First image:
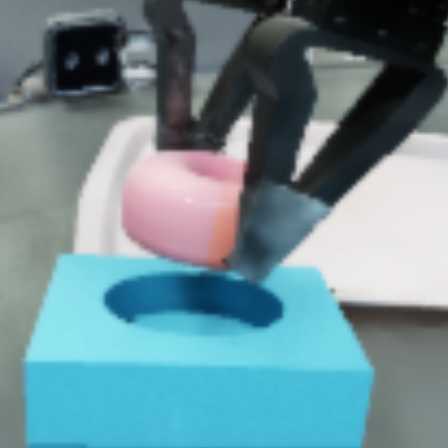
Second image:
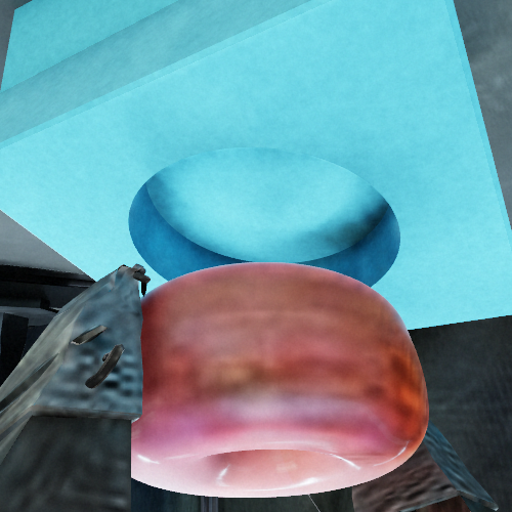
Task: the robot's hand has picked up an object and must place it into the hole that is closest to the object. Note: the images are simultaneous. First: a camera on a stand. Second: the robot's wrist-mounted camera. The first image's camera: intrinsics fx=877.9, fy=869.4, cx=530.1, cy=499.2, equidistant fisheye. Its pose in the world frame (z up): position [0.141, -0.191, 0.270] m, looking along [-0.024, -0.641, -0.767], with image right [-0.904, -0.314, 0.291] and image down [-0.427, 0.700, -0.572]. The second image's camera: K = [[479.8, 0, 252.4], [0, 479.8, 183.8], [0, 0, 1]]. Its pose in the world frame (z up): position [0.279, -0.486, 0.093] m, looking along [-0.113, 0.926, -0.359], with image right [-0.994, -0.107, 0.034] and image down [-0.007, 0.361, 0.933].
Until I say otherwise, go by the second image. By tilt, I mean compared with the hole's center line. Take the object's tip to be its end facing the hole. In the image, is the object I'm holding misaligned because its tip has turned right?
No

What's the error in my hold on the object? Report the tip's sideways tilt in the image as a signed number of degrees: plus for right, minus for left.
-6.4°
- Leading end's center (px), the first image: (202, 244)
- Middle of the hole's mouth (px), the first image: (194, 301)
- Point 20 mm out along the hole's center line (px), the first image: (199, 244)
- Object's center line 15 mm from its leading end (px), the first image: (211, 202)
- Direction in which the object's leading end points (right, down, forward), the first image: [-0.34, 0.81, 0.48]
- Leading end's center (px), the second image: (258, 325)
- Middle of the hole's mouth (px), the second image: (261, 245)
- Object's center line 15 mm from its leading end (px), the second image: (261, 401)
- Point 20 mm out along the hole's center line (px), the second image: (254, 325)
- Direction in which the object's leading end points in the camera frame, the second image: [-0.02, -0.74, 0.68]
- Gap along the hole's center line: 0.020 m
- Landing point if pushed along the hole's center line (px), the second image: (265, 246)
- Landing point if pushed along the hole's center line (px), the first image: (196, 301)

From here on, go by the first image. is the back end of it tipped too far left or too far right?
right

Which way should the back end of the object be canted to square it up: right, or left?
It should be canted left.
